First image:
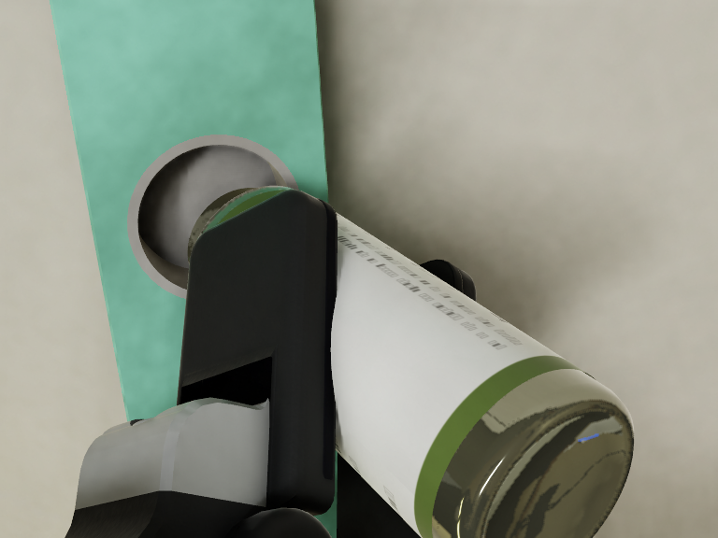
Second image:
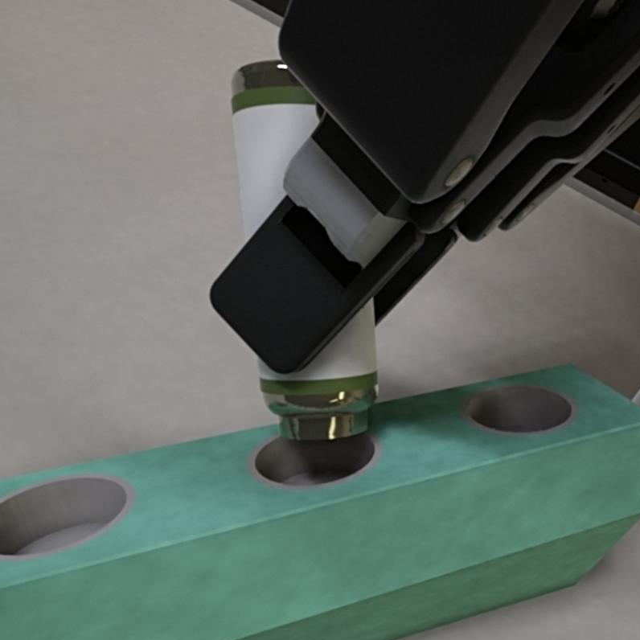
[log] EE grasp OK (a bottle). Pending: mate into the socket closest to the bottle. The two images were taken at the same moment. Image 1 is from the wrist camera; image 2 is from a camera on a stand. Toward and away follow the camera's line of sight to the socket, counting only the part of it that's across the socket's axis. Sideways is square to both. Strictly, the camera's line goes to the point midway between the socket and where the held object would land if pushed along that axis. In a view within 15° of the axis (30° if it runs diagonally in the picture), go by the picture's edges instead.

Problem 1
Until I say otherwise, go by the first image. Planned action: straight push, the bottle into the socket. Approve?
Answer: No. Tilt the bottle's tail end 11.1° left and 11.1° to the near side, pivoting on its leading end. Move the bottle 1.5 mm left and 3.8 mm to the near side. Then slide it straight in.
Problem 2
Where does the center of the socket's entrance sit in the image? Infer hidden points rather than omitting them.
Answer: x=218, y=221
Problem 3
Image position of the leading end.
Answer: x=242, y=243
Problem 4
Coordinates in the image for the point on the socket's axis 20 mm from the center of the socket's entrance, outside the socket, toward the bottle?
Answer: x=244, y=266
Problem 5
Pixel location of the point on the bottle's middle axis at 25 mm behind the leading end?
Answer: x=325, y=311
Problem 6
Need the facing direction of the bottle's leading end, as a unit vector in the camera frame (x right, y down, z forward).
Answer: [-0.55, -0.39, 0.74]
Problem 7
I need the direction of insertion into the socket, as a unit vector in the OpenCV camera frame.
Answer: [-0.32, -0.36, 0.88]
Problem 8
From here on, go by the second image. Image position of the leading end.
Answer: x=323, y=430
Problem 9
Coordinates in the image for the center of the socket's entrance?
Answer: x=315, y=454
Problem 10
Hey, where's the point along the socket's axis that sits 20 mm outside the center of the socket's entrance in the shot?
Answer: x=302, y=365
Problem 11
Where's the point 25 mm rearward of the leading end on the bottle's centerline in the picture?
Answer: x=314, y=310
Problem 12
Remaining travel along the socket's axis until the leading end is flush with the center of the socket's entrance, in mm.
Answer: 3.7 mm
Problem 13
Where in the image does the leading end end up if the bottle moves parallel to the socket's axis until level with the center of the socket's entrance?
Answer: x=326, y=445
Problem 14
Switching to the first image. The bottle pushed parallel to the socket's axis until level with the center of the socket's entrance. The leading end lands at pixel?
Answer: x=237, y=235
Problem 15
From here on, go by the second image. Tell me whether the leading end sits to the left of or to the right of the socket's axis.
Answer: right
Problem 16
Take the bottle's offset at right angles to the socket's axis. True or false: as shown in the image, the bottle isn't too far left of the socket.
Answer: True
